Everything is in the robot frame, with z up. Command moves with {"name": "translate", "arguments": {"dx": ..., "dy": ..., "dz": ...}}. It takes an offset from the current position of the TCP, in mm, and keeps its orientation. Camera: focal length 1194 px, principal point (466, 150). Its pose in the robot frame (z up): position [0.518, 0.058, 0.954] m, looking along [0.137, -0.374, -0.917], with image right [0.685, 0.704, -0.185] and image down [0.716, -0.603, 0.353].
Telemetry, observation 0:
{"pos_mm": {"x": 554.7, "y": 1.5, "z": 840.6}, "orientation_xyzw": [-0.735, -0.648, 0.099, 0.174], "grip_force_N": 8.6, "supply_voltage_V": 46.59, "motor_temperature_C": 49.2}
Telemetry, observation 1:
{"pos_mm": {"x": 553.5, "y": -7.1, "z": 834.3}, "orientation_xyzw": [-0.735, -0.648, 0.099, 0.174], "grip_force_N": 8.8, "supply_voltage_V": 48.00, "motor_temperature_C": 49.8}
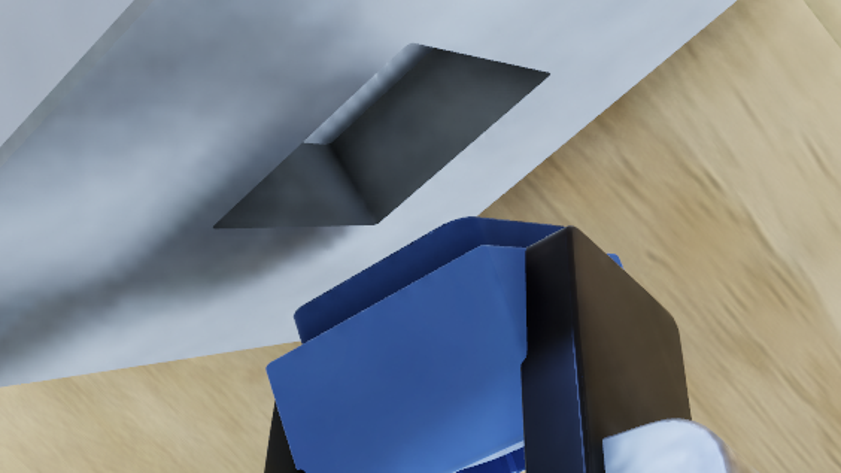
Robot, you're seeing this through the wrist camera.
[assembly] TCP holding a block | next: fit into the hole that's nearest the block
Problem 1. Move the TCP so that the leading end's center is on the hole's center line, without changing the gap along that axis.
{"name": "translate", "arguments": {"dx": -1.0, "dy": 4.5, "dz": 1.8}}
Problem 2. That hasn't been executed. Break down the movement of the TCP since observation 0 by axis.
{"x": -1.2, "y": -8.6, "z": -6.3}
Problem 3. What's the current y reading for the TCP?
-7.1
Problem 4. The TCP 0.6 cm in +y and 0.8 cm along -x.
{"name": "translate", "arguments": {"dx": -8.0, "dy": 6.0, "dz": 0.0}}
